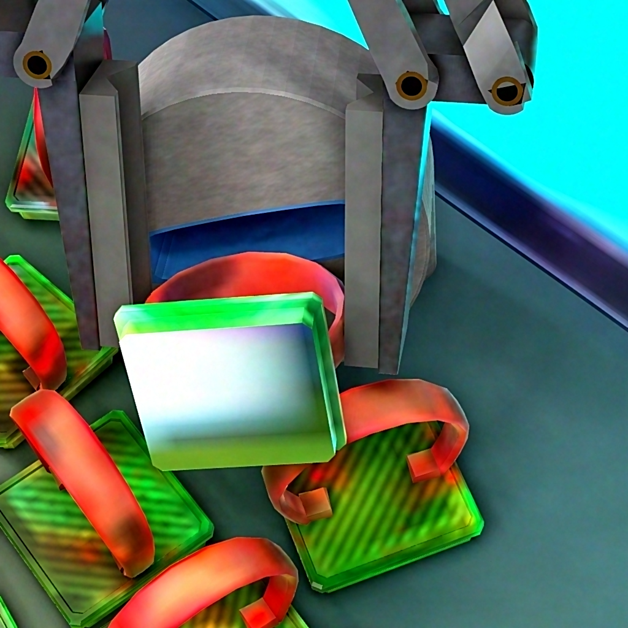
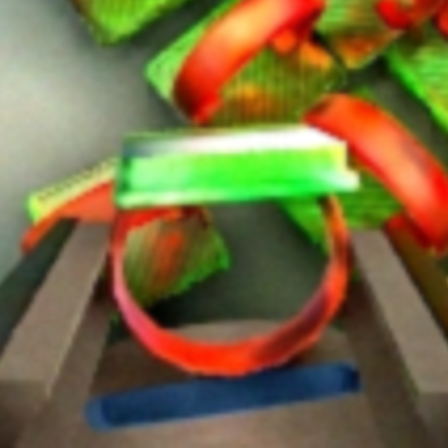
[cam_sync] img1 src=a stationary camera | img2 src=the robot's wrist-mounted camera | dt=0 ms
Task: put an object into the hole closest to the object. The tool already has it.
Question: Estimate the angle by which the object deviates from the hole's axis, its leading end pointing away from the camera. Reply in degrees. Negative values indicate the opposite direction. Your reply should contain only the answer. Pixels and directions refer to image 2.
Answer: 1

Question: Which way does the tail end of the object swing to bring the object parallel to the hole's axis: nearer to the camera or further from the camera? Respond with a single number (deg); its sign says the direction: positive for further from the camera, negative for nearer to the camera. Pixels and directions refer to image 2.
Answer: 1

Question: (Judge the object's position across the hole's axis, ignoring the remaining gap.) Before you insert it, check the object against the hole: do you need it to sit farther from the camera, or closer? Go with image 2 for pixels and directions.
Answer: Closer
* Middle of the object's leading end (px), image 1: (254, 270)
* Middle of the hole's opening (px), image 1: (254, 242)
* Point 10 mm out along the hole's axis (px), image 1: (249, 267)
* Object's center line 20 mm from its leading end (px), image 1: (244, 321)
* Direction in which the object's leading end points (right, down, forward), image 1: [0.08, -0.60, 0.80]
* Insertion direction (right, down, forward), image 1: [0.08, -0.61, 0.79]
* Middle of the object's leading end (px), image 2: (234, 368)
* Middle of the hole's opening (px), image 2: (234, 392)
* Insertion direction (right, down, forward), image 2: [0.04, 0.99, 0.11]
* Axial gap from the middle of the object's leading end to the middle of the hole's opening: 2.3 mm
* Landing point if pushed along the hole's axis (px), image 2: (234, 379)
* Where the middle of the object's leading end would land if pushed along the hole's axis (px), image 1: (255, 264)
